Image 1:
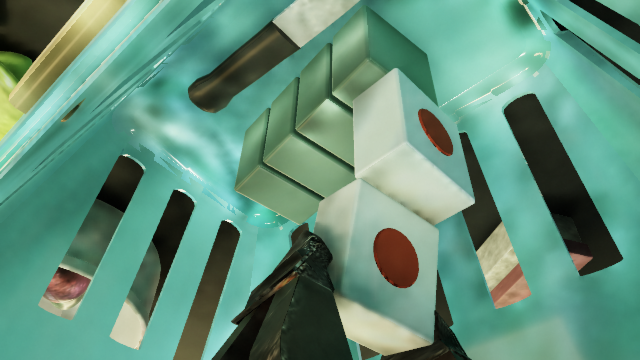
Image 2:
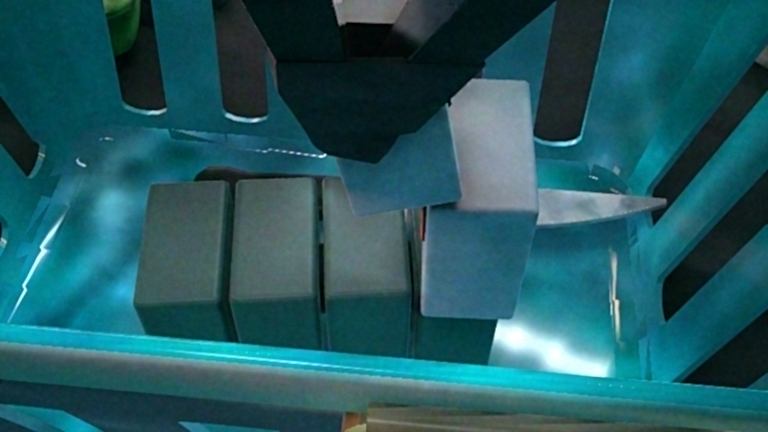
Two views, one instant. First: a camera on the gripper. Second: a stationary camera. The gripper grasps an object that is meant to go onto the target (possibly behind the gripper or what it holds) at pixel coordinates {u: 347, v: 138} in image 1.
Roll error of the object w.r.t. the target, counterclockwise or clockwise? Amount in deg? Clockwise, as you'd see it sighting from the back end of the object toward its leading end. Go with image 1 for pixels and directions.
0 degrees
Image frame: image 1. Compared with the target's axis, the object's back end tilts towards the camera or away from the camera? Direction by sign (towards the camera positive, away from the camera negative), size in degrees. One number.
-6
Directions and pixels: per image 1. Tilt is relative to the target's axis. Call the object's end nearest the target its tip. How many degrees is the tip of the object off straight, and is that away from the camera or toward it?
6°, toward the camera
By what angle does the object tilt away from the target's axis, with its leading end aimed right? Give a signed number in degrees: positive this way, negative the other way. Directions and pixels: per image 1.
9
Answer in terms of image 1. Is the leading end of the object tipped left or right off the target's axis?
right
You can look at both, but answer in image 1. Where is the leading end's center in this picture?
(379,214)
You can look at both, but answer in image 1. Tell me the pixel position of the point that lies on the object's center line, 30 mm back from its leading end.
(368,299)
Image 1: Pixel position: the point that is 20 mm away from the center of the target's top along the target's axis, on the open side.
(347,176)
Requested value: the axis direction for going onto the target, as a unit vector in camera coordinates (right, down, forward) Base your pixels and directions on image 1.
[0.03, -0.71, 0.71]
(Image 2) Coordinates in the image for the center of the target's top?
(365,231)
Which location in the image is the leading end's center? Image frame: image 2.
(402,142)
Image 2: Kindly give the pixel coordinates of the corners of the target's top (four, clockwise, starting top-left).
(322,174), (401,171), (412,294), (324,297)
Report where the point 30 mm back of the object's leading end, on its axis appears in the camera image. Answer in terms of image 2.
(372,20)
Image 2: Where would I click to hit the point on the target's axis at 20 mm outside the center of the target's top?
(364,176)
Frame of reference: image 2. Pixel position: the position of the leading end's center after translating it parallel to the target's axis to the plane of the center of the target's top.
(397,255)
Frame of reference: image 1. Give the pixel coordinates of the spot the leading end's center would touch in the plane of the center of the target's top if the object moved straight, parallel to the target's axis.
(374,137)
